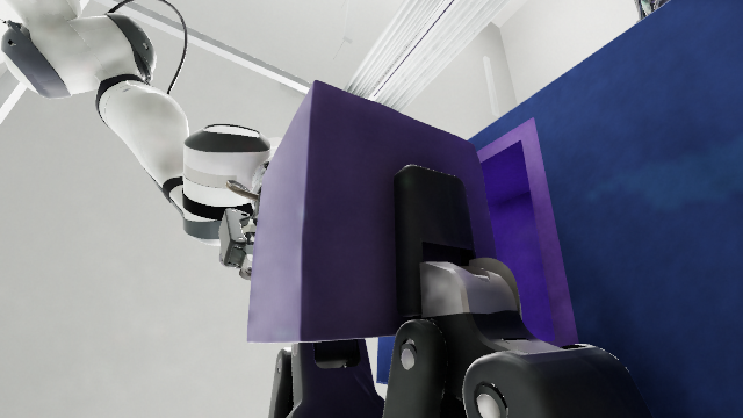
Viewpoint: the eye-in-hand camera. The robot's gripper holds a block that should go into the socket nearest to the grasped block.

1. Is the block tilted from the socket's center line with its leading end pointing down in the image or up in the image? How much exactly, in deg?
Up, 6 degrees
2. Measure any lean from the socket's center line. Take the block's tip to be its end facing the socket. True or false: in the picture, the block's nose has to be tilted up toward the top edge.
False
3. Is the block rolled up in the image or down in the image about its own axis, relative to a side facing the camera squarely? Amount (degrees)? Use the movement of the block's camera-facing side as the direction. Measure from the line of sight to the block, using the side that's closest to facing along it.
Up, 19 degrees
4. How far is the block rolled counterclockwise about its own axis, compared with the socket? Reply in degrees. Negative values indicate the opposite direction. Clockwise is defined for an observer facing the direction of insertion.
0
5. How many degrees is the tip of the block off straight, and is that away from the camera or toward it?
3°, away from the camera
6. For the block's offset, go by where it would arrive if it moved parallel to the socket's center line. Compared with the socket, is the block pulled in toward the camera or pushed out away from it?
Pushed out
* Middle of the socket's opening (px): (460,250)
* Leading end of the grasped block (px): (431,246)
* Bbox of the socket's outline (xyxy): [410, 138, 562, 343]
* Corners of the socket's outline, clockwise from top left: (410,203), (520,138), (562,341), (411,343)
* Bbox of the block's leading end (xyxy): [385, 141, 516, 333]
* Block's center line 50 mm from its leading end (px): (310,231)
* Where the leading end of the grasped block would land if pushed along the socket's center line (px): (441,249)
